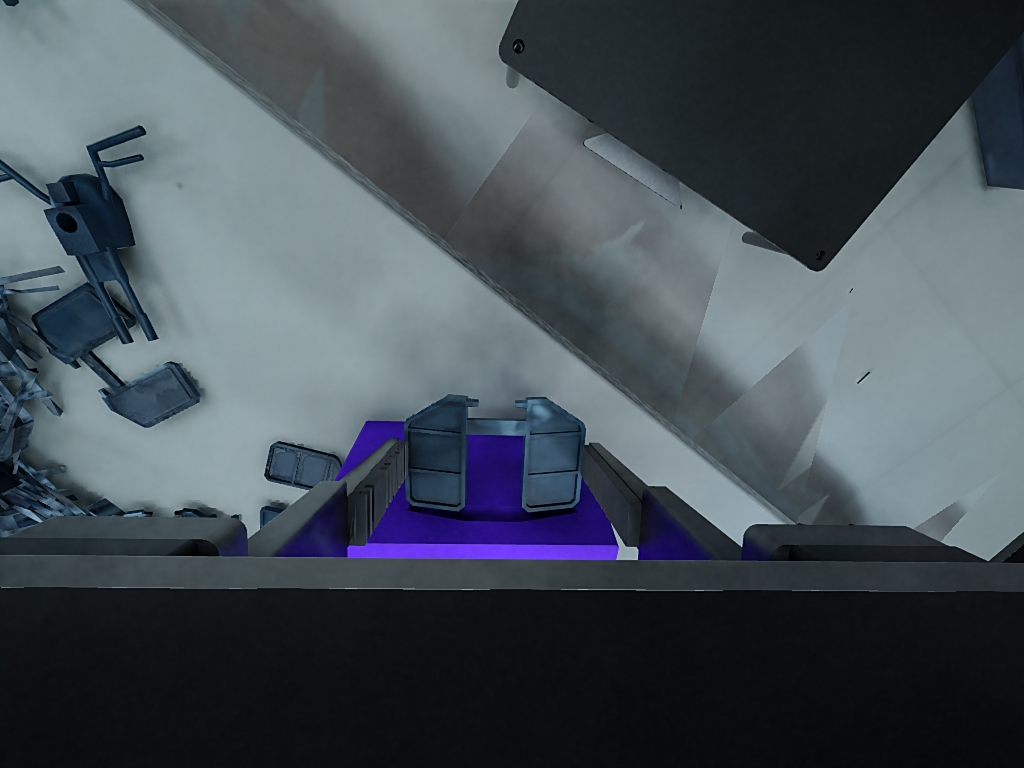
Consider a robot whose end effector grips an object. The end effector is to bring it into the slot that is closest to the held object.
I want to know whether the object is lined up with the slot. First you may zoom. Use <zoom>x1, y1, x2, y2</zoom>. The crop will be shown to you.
<zoom>350, 350, 680, 680</zoom>
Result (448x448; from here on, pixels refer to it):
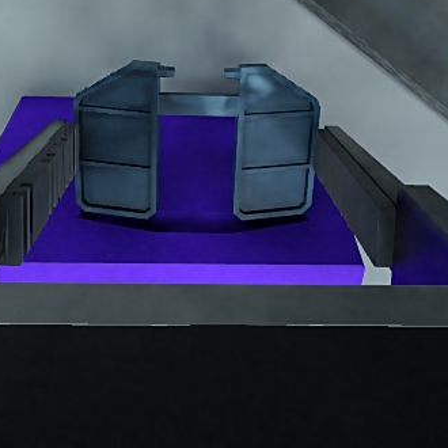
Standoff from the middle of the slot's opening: 5.3 mm
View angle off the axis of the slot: 47.0 degrees
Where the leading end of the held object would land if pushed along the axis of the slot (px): [193, 228]
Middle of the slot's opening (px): [194, 221]
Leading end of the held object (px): [194, 213]

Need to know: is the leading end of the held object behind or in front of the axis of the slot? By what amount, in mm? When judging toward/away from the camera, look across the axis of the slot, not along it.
In front, 2.5 mm

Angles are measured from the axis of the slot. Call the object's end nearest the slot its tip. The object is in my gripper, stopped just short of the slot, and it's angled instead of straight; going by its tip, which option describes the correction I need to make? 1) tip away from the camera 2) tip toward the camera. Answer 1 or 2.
1

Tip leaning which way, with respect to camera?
Toward the camera.

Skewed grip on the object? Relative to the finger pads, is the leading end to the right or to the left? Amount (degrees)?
0.0 degrees
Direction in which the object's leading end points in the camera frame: [-0.04, 0.96, 0.27]
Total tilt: 10.0 degrees
